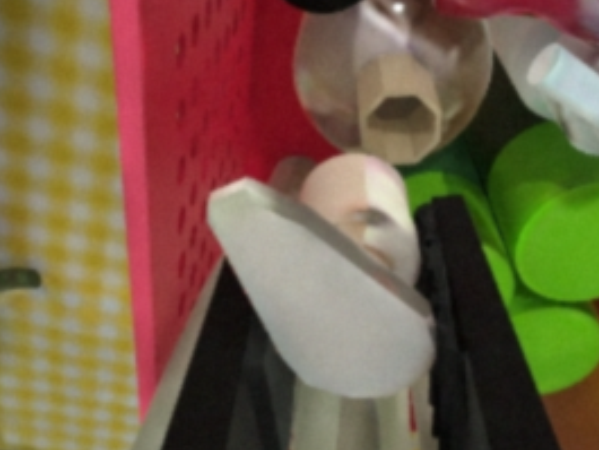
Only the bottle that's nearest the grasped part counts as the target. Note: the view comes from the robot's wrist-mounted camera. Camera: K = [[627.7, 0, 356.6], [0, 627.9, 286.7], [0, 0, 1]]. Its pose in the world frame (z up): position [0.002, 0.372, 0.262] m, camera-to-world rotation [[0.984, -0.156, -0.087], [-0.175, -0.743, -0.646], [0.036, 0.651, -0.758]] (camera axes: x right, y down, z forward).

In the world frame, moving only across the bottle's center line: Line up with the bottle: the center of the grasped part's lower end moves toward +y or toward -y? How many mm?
7 mm +y

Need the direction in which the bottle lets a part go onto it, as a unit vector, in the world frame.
[0.00, 0.00, -1.00]

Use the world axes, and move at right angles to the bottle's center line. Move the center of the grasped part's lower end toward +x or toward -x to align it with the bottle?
+x

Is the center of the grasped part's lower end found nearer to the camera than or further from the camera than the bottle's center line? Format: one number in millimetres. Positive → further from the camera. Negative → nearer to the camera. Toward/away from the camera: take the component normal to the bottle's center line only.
7

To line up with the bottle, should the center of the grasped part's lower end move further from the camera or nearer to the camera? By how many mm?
7 mm nearer

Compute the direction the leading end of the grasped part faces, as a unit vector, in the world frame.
[0.00, 0.01, -1.00]

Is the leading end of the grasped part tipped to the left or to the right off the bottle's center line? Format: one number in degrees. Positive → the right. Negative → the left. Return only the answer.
-0.3
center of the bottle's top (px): (401, 128)
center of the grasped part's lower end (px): (353, 201)
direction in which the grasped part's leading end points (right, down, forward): [-0.04, -0.66, 0.75]
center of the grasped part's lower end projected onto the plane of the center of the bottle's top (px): (351, 163)
